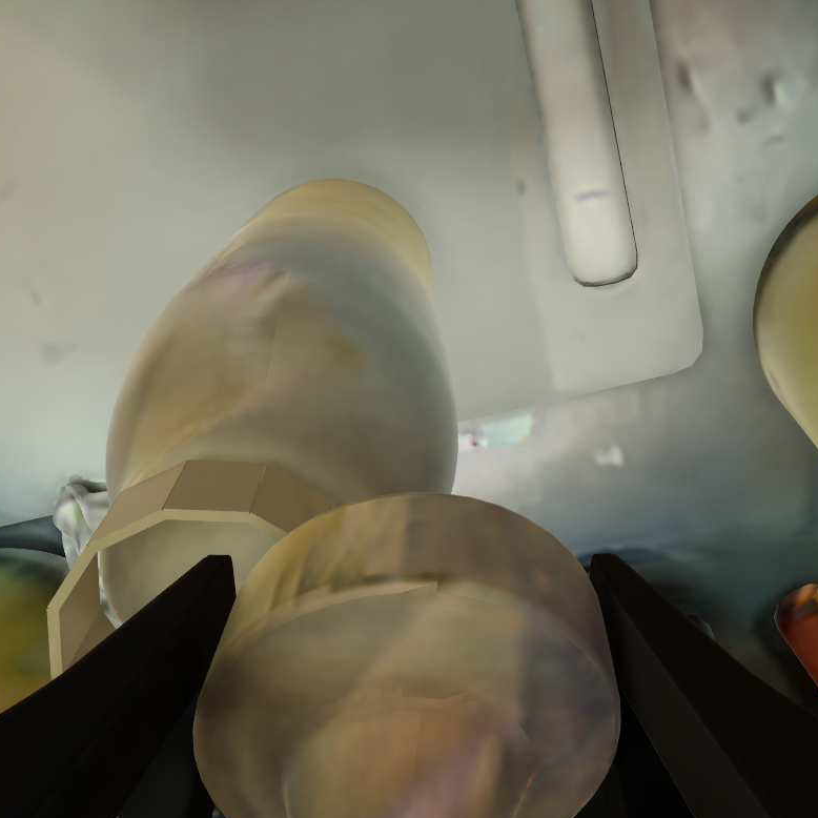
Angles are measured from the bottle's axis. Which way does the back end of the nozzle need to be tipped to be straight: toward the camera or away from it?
The back end needs to be tipped toward the camera.

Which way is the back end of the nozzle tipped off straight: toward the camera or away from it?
The back end is tipped away from the camera.

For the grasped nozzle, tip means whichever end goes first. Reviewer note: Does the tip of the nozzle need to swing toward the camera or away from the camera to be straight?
The tip needs to swing 5° away from the camera.

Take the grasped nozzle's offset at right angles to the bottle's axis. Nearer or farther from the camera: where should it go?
farther

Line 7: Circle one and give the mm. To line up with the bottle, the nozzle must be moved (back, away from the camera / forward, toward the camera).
Back, away from the camera, 8 mm

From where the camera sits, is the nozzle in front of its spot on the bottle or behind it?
in front

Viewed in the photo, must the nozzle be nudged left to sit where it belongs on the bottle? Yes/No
Yes
